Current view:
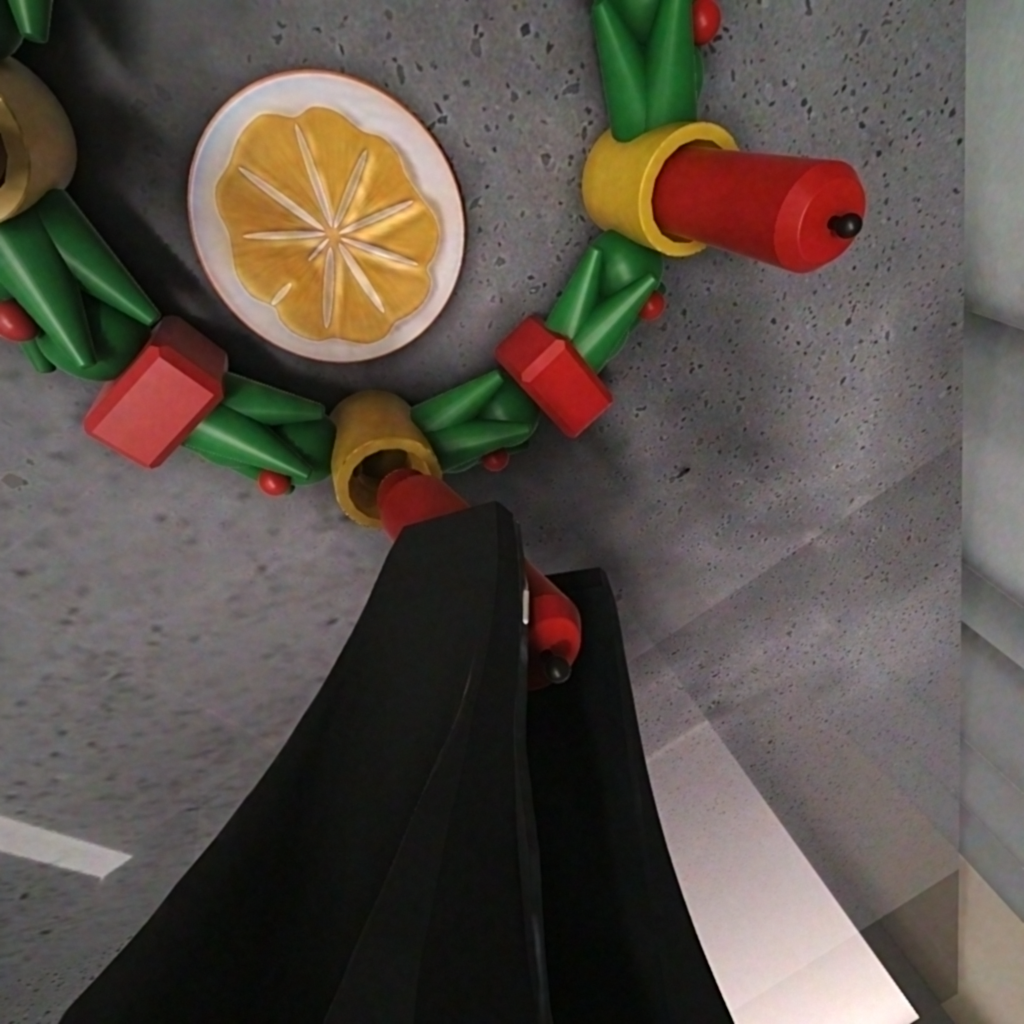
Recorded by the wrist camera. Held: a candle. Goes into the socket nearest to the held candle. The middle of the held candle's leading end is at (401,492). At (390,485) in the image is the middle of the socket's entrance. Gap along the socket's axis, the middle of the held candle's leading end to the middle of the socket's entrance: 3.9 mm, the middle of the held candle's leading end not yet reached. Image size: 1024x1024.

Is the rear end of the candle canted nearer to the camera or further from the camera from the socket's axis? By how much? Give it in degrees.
Nearer, 5°

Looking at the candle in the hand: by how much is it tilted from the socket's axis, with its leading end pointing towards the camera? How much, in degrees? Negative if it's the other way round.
-5

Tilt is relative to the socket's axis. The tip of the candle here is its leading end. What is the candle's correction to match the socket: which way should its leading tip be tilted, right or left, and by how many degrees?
Right, 10 degrees

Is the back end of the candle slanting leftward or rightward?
It slants rightward.
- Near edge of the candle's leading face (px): (393,468)
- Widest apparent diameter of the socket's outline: 84 px
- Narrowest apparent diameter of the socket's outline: 70 px
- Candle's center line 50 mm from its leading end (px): (508,613)
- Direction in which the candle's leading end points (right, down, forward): [-0.47, -0.40, 0.78]
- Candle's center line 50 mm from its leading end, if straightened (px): (460,656)
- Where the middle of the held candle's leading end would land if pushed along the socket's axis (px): (398,483)
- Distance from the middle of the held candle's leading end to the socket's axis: 1.9 mm
